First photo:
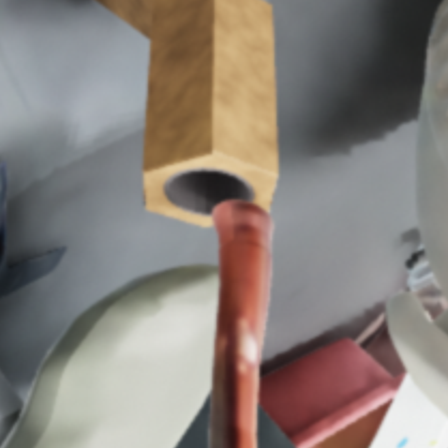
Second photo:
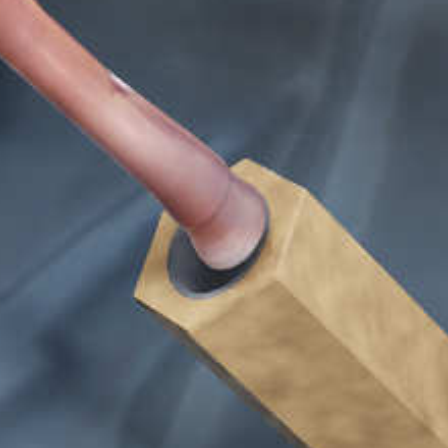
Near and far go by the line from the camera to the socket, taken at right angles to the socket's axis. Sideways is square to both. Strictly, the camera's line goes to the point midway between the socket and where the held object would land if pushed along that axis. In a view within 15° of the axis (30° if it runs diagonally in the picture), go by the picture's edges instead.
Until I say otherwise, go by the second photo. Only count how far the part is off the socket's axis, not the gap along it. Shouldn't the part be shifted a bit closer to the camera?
No
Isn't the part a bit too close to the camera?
Yes
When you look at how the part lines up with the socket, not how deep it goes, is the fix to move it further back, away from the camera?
Yes
